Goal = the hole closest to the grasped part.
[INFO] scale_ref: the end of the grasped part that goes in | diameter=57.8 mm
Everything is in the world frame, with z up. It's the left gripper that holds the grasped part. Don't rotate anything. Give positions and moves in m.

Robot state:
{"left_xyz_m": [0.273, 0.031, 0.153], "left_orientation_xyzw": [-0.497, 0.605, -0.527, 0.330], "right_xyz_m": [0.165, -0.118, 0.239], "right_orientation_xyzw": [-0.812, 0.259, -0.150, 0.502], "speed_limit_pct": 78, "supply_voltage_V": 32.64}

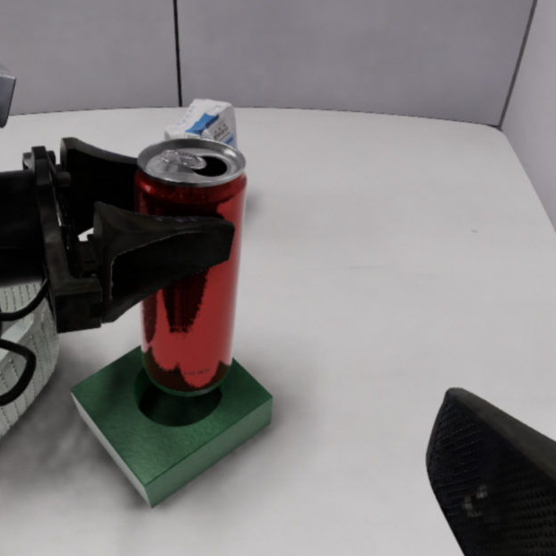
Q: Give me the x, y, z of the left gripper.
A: [0.273, 0.031, 0.153]
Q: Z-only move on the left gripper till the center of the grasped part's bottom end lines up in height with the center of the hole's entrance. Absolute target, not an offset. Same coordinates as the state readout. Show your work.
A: Now at [0.273, 0.031, 0.153]
Move by [0.000, 0.000, -0.006]
x: 0.273 + 0.000 = 0.273
y: 0.031 + 0.000 = 0.031
z: 0.153 - 0.006 = 0.147
=> [0.273, 0.031, 0.147]
